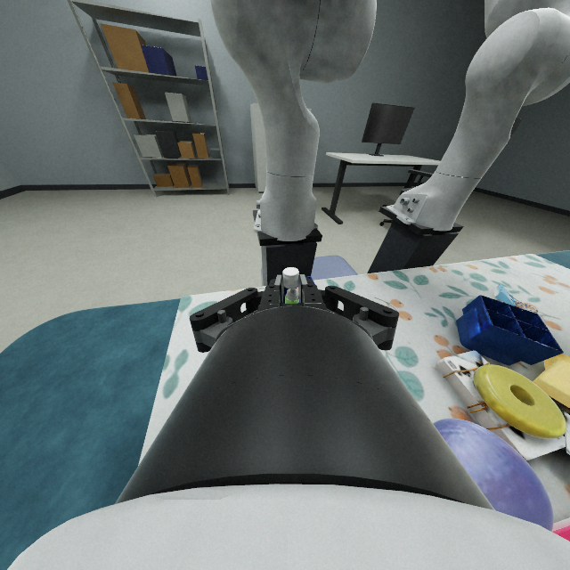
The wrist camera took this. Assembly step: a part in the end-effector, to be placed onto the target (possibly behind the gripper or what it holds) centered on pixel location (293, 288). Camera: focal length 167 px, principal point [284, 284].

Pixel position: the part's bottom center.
[291, 284]
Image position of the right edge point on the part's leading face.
[298, 284]
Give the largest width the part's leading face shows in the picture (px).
15 px
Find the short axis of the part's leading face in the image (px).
9 px
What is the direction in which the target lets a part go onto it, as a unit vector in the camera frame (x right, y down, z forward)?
[-0.05, 0.73, 0.68]
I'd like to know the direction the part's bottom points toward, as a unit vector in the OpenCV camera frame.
[0.04, 0.82, 0.57]
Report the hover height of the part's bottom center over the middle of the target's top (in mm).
7.9 mm
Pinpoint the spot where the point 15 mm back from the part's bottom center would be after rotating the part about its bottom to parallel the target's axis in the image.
[292, 274]
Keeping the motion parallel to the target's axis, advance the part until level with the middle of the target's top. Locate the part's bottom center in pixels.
[290, 289]
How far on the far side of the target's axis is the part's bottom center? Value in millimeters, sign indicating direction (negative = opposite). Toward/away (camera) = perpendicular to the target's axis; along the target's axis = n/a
-2.2
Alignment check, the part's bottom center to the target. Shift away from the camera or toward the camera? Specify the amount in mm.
Away, 2.2 mm
